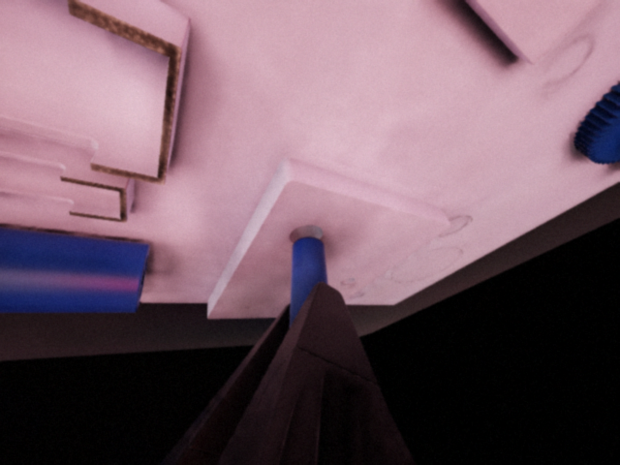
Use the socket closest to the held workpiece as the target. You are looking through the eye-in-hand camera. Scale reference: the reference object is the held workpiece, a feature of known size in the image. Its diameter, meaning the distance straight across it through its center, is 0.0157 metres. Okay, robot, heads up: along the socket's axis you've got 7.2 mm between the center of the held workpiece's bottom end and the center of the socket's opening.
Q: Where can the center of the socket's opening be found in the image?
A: [306, 235]
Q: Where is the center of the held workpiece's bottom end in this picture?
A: [308, 247]
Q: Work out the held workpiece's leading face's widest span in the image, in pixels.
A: 32 px
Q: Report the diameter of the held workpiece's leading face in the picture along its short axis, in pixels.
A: 22 px
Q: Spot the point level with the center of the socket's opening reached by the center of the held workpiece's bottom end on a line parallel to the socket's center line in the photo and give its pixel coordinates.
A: [305, 235]
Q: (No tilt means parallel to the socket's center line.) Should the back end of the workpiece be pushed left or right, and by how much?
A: Right, 8°
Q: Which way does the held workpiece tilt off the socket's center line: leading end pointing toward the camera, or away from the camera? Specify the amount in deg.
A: Away, 11 degrees
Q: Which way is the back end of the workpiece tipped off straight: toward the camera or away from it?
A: The back end is tipped toward the camera.
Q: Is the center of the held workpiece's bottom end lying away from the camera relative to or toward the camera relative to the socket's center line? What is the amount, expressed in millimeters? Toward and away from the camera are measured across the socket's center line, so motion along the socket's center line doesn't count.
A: 0 mm
